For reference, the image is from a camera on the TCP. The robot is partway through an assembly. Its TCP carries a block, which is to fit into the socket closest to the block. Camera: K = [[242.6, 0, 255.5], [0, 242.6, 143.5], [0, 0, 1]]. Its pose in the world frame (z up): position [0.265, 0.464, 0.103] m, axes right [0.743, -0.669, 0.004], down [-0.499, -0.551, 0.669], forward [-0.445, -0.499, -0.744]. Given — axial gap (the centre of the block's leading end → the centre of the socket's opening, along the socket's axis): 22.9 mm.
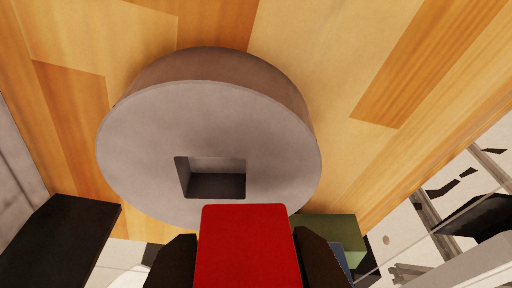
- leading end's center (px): (243, 224)
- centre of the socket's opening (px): (212, 179)
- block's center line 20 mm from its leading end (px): (245, 278)
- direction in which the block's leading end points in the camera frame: [-0.07, -0.65, 0.76]
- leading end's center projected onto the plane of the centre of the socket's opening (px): (245, 179)
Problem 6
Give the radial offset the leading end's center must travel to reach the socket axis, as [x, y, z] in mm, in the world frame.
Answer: [-11.5, 9.8, 0.0]
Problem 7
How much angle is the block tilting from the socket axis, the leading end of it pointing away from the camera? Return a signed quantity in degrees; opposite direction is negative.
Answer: 2
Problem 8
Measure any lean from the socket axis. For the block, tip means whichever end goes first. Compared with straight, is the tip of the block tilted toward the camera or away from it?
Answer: The tip is tilted 2° away from the camera.
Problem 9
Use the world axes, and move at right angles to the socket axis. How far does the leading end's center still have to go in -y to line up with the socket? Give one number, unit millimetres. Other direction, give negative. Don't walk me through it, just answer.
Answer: -9.8
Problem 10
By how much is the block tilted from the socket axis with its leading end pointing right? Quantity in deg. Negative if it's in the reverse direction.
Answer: -3
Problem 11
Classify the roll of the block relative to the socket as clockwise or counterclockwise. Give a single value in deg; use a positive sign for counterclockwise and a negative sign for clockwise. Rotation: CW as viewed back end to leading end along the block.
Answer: -2
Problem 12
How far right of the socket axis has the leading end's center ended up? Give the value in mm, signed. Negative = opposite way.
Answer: 14.9
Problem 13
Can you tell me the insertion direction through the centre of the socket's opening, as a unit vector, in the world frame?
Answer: [0.00, 0.00, -1.00]
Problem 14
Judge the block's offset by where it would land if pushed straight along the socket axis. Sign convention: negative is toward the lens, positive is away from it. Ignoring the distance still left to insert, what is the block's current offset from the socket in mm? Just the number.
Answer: -2.5
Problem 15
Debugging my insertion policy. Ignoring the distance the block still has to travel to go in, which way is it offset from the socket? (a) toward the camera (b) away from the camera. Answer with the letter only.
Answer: a
